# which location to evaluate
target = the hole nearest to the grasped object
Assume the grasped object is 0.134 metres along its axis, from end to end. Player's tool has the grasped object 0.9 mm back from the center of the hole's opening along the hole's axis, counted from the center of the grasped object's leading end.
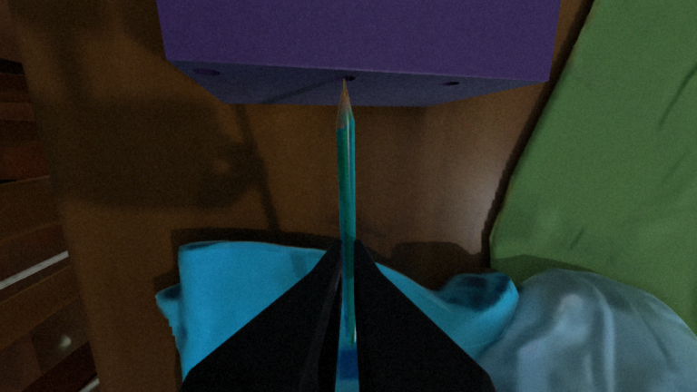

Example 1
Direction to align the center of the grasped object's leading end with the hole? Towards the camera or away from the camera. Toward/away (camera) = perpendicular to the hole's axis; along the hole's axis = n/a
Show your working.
Leading end at (344, 78), hole at (345, 78)
Gap along the axis ≈ 0.9 mm
Pushed straight in, it lands at (343, 75)
Its miss has a component of 3.3 px towards the camera
Scale that way ≈ 0.71 px/mm
Offset = 3.3 / 0.71 = 4.6 mm
So: away
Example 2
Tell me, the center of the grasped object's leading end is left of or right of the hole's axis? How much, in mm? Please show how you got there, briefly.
Leading end at (344, 78), hole at (345, 78)
Gap along the axis ≈ 0.9 mm
Pushed straight in, it lands at (343, 75)
Its miss has a component of 1.0 px left
Scale that way ≈ 3.03 px/mm
Offset = 1.0 / 3.03 = 0.3 mm
So: left, 0.3 mm
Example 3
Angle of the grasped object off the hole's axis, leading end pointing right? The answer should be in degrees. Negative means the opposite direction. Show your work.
Leading end at (344, 78)
50 mm back along its center line: (347, 211)
If it were straight, that would be at (347, 225)
The difference has a component of 0.3 px right
At about 2.56 px/mm, that's 0.3 / 2.56 = 0.1 mm
Its rear end leans asin(0.1 / 50) = 0° that way
So: 0
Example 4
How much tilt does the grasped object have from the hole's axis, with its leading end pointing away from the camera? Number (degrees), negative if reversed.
-14
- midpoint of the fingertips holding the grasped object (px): (348, 250)
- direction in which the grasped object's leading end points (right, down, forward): [-0.02, -0.89, -0.46]
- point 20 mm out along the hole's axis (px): (346, 139)
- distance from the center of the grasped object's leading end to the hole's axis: 4.7 mm
